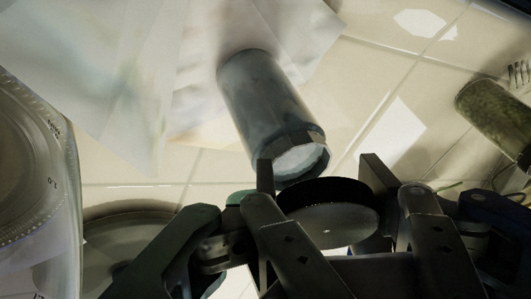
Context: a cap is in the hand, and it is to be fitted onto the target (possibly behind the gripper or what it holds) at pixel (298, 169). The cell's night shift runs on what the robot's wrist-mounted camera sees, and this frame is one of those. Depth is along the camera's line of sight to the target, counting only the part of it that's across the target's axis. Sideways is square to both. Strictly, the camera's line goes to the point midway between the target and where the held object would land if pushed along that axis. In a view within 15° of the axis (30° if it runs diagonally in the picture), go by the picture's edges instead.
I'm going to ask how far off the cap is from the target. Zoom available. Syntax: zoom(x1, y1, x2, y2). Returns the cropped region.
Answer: zoom(220, 70, 430, 280)
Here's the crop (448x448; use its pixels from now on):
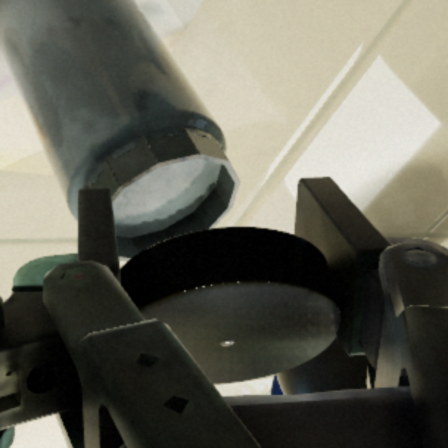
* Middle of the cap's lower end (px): (217, 285)
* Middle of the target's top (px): (167, 211)
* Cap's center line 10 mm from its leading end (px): (225, 331)
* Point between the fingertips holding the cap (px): (201, 222)
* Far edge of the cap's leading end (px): (239, 330)
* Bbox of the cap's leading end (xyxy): [109, 225, 327, 334]
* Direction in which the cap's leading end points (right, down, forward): [-0.04, -0.79, 0.62]
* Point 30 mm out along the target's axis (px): (224, 315)
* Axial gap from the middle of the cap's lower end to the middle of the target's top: 28 mm
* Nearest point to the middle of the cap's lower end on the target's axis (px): (221, 309)
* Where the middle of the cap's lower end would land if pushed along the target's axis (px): (162, 185)

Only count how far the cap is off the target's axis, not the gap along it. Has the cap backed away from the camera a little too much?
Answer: No

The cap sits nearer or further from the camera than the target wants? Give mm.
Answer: Nearer, 11 mm.

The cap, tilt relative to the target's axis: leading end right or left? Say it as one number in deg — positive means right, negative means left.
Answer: 18

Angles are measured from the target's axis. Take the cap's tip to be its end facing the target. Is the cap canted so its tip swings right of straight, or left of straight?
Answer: Right
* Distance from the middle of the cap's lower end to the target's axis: 11 mm
